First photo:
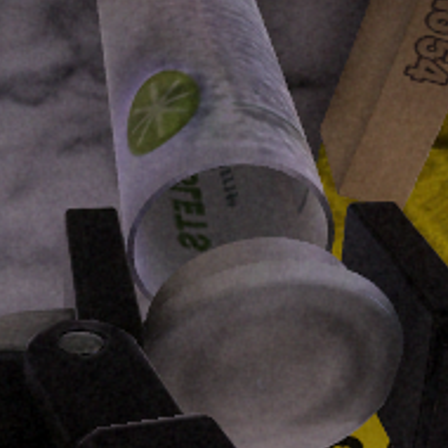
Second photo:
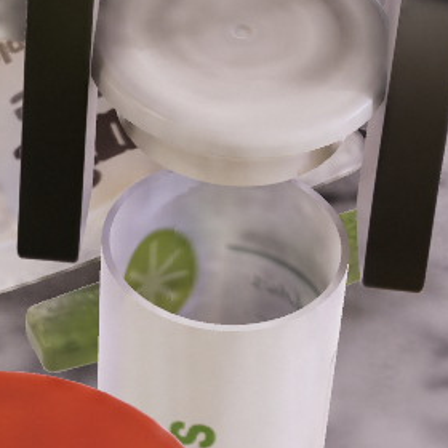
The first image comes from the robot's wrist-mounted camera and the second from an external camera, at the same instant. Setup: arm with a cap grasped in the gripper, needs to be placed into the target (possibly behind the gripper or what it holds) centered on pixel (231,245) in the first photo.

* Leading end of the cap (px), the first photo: [252, 318]
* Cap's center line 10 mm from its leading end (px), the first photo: [265, 377]
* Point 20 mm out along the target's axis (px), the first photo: [251, 343]
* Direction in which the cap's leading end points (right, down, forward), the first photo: [0.01, -0.59, 0.81]
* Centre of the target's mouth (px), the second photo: [225, 242]
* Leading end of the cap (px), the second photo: [233, 101]
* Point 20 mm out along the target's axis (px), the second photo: [234, 114]
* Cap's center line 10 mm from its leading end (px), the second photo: [240, 36]
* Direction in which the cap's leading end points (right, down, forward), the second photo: [-0.05, 0.71, 0.70]
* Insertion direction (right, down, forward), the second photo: [-0.03, 0.76, 0.65]
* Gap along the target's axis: 19.1 mm
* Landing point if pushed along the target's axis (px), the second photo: [224, 223]
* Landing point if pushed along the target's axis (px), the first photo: [231, 226]

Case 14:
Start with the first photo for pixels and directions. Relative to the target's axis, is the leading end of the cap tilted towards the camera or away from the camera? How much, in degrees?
Towards, 4 degrees

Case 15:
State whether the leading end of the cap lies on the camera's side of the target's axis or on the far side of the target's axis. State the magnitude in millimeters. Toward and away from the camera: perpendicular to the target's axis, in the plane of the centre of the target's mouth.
Camera's side, 3.4 mm

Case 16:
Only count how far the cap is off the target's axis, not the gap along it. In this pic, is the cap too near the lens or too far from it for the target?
Too near

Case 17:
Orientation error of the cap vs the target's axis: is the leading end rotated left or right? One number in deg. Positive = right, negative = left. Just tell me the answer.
-1
